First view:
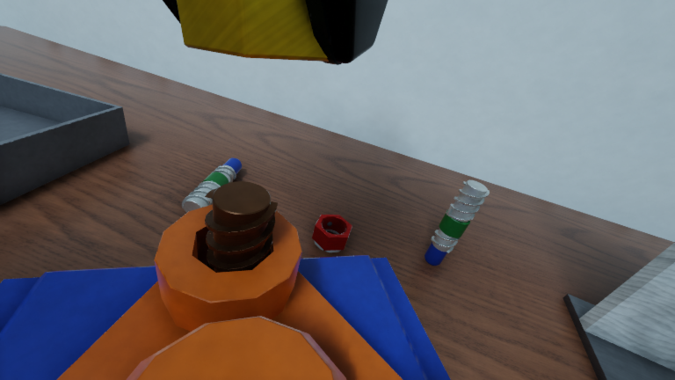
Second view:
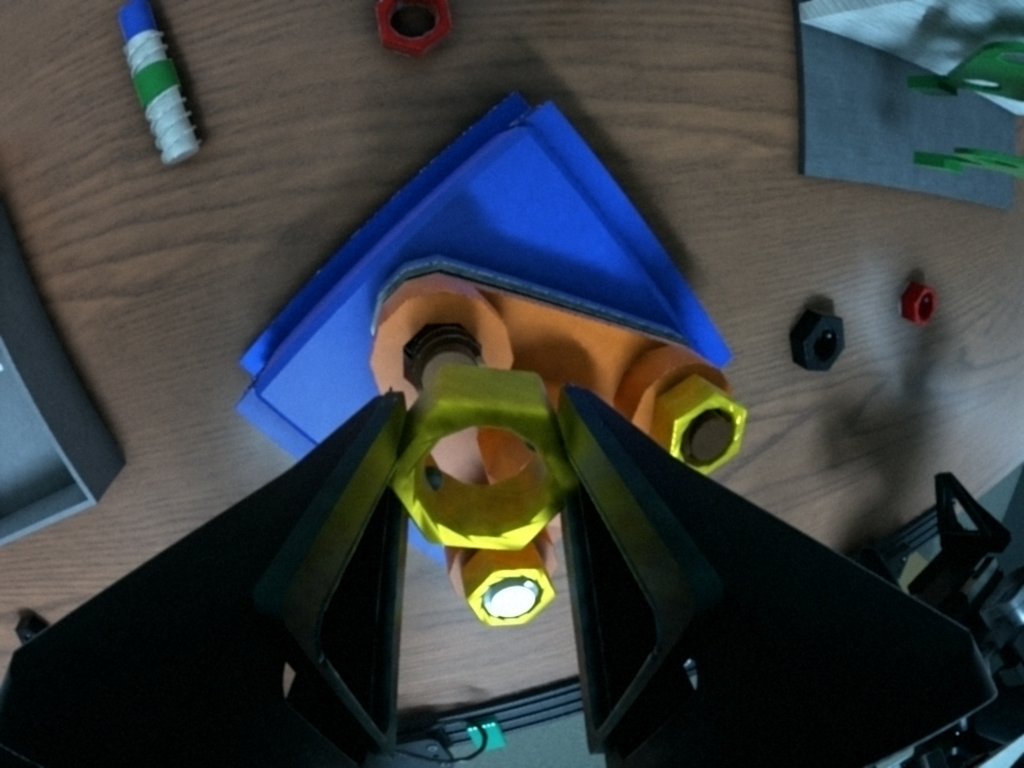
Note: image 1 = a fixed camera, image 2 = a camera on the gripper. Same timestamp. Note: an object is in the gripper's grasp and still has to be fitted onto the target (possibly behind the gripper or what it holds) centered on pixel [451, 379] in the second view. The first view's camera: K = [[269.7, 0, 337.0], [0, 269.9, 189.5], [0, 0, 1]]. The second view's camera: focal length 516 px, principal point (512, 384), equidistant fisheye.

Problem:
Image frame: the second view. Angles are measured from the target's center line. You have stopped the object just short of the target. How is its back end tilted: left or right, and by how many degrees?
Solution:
Left, 9°
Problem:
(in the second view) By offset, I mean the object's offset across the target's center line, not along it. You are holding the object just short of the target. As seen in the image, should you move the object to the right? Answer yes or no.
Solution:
No
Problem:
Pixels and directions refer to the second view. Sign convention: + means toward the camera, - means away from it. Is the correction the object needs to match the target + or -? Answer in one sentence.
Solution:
The correction is -.
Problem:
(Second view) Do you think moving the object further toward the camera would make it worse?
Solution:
Yes
